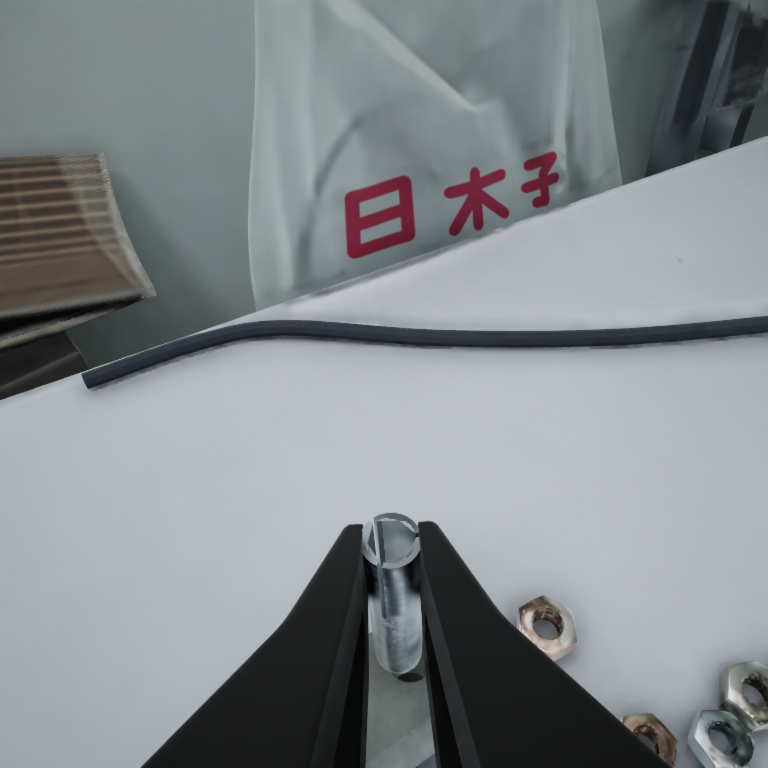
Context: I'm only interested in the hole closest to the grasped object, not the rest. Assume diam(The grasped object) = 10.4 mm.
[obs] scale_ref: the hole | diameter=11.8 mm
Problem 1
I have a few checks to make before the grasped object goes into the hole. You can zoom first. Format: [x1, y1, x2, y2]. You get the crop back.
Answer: [290, 538, 520, 768]
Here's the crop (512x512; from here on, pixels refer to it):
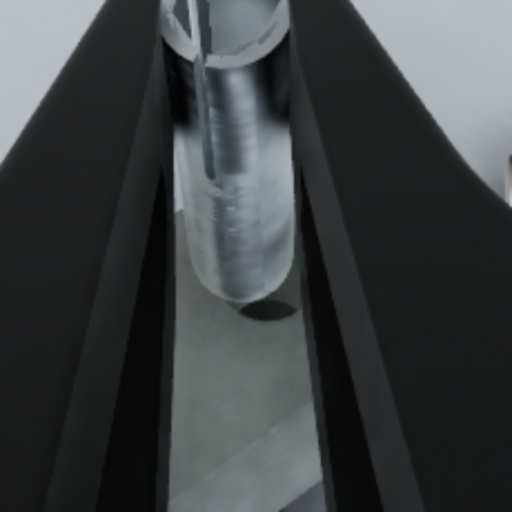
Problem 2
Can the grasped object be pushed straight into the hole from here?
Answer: No. Move the grasped object 2.5 mm right and 3.6 mm farther from the camera. Then slide it straight in.
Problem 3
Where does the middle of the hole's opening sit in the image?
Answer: [266, 263]
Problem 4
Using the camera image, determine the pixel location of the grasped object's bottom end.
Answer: [241, 247]
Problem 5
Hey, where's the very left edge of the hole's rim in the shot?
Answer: [212, 265]
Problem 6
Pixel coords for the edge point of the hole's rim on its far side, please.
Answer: [263, 209]
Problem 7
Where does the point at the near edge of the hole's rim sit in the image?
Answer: [269, 321]
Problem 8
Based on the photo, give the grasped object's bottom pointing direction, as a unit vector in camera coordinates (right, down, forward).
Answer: [0.05, 0.71, 0.71]
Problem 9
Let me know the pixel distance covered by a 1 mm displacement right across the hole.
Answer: 9.1
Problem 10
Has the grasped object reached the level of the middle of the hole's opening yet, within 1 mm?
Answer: no
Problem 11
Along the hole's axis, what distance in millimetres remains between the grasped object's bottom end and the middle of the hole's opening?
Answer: 14.3 mm
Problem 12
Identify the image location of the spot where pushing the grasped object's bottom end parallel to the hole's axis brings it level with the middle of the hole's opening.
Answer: [245, 299]
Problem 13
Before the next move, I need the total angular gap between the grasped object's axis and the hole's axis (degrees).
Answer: 0
